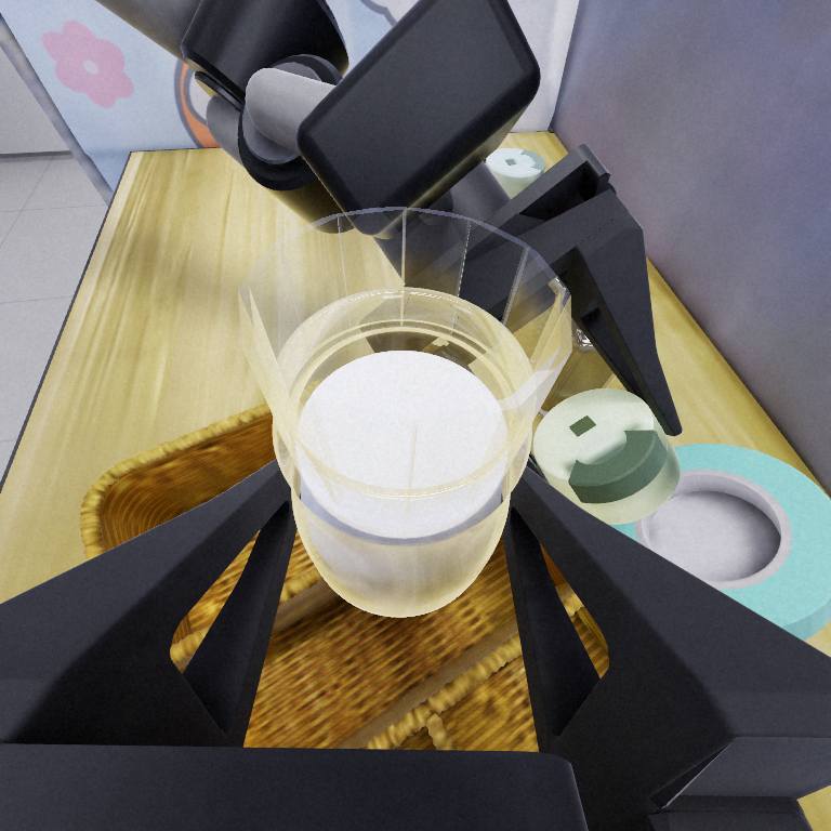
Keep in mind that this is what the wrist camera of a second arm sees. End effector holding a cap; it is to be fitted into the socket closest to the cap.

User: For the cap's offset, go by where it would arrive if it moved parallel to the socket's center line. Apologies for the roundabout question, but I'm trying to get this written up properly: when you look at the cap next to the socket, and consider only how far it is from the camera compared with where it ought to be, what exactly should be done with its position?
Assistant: Move it closer to the camera
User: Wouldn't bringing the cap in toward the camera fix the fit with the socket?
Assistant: Yes
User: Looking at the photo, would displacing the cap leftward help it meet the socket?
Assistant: No
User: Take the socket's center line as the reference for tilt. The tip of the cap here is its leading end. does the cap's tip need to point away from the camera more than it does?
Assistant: yes
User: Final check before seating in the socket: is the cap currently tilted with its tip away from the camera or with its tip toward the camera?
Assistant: It is tilted with its tip 4° toward the camera.
